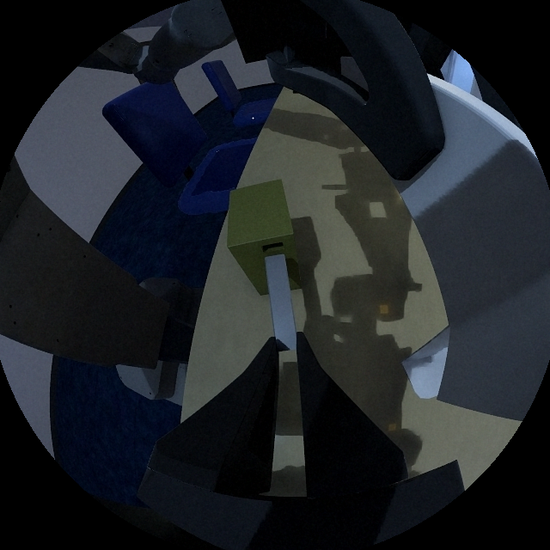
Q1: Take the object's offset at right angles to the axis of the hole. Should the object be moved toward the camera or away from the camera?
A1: toward the camera
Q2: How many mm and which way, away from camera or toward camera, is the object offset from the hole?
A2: 3 mm away from the camera.
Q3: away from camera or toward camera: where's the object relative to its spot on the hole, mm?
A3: away from camera, 3 mm
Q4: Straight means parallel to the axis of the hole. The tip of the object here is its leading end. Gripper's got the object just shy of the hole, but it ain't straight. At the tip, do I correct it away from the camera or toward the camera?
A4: Away
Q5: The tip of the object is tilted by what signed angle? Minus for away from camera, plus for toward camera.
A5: +5°
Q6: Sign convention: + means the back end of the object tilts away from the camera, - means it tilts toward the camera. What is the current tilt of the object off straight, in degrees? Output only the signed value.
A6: +5
